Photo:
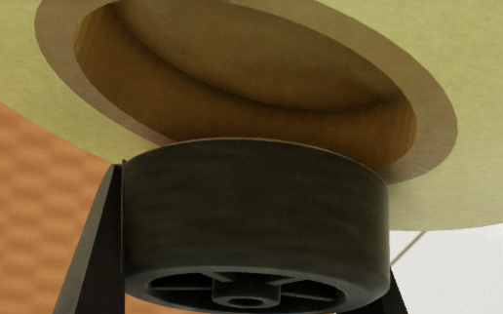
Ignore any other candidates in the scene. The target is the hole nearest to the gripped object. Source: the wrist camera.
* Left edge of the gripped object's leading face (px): [127, 167]
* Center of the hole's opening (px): [243, 102]
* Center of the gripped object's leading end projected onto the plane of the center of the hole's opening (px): [258, 157]
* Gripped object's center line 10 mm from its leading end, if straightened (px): [235, 239]
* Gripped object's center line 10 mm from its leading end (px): [249, 241]
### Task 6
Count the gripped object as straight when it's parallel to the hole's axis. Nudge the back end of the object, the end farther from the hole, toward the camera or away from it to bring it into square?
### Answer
Away from it
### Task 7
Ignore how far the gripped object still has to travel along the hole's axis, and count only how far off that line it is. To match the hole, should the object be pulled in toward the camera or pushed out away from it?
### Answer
Pulled in
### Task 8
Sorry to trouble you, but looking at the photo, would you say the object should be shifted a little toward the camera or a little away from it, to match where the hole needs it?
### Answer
toward
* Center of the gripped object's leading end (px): [252, 178]
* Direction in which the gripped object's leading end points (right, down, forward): [0.04, -0.94, 0.33]
